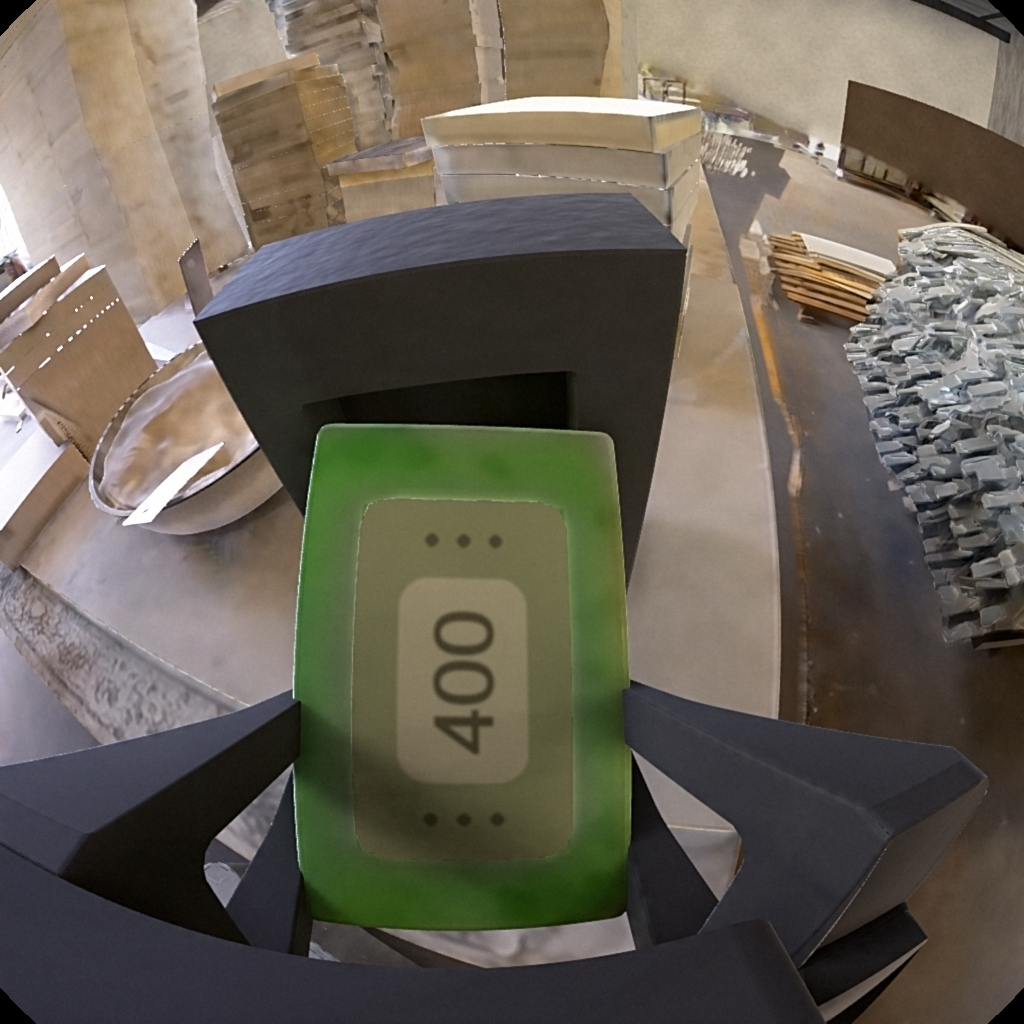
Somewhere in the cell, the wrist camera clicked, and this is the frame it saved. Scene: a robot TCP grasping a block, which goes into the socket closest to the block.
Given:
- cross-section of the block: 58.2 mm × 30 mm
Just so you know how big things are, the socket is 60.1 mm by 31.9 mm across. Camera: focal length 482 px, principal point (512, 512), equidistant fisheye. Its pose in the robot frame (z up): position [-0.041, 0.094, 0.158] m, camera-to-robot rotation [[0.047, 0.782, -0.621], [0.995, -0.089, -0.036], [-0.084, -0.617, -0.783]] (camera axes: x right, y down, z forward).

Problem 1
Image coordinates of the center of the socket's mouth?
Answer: (444, 440)

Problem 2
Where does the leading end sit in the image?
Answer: (464, 455)

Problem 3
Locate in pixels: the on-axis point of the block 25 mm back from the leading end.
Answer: (462, 569)

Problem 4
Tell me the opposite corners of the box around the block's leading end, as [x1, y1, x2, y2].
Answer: [318, 420, 613, 485]

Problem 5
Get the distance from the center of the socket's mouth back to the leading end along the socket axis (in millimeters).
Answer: 5.0

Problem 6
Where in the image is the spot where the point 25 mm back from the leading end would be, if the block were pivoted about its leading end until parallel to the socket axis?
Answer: (462, 551)

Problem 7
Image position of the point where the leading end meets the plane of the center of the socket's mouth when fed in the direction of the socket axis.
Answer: (465, 440)

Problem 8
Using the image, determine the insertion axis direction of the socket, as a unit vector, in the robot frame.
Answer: [-1.00, 0.00, 0.00]

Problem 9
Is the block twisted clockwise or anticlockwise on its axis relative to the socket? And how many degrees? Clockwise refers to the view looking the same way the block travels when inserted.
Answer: 10.5° clockwise

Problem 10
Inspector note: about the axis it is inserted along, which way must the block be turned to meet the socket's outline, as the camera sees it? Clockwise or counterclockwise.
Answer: counterclockwise

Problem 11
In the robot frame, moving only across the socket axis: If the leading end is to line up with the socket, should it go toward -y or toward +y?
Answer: -y

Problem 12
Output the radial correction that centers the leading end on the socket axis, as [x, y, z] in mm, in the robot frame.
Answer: [0.0, -4.7, 0.7]

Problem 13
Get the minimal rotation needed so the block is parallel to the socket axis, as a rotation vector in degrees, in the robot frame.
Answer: [0, -20, 4]

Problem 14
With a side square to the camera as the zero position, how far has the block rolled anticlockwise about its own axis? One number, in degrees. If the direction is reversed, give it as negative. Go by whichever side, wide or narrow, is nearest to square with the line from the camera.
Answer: -0.3

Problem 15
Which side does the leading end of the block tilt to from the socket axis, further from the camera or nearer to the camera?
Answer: nearer

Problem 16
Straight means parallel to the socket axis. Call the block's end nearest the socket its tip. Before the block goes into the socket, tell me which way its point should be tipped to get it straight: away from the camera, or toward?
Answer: Away
